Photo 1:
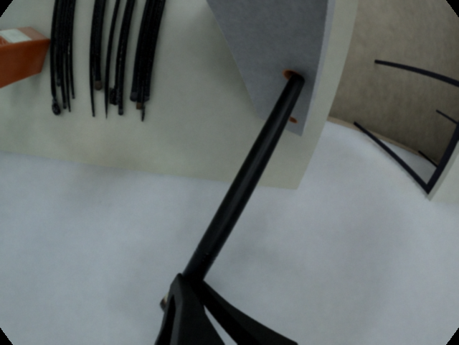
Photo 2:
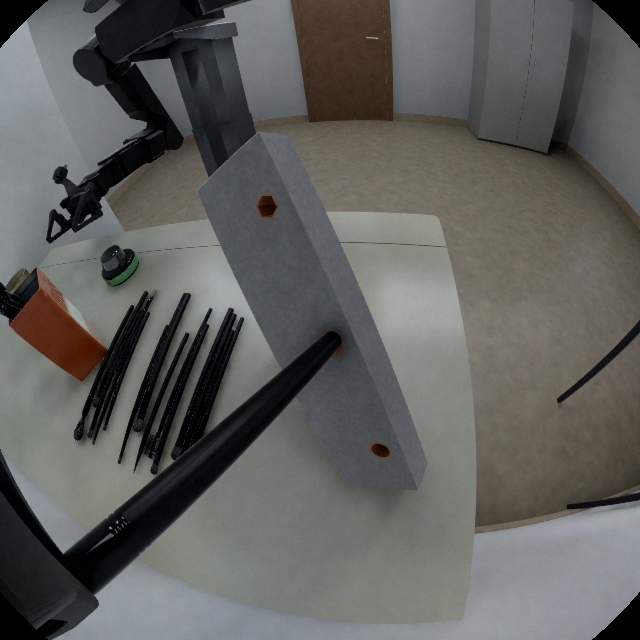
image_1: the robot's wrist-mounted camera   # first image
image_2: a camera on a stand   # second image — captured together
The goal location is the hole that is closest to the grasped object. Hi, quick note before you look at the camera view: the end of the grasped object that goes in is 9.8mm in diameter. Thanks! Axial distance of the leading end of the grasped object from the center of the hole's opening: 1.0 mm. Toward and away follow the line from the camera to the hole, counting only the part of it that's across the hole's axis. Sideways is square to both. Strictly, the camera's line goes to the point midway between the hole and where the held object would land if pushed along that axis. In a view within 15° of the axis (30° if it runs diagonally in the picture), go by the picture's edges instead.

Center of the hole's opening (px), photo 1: (292, 76)
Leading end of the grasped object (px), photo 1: (298, 77)
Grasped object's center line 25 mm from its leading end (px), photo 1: (281, 111)
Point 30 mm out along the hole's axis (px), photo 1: (273, 117)
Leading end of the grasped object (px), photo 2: (334, 338)
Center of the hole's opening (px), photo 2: (330, 344)
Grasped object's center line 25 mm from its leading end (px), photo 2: (306, 366)
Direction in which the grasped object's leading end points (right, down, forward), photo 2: [0.49, -0.41, 0.77]
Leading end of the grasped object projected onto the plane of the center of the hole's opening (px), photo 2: (335, 337)
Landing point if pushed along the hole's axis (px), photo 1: (299, 76)
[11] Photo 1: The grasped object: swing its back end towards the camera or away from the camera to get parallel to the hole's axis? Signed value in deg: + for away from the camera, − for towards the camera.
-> 0
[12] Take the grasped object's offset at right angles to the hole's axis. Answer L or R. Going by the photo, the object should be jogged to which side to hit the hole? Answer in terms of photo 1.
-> L
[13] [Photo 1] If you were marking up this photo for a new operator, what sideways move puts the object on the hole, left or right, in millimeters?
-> Left, 3 mm
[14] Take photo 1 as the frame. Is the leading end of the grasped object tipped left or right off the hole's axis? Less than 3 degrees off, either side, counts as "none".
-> none
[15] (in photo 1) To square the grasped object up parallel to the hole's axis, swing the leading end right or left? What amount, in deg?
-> 1 degree left
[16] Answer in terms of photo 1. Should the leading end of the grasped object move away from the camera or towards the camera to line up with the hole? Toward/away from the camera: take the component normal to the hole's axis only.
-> Away
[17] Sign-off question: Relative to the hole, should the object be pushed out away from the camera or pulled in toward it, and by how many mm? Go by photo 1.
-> Out away from the camera, 4 mm
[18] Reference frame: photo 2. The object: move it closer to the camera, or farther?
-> Farther
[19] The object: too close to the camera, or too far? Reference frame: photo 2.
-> Too close
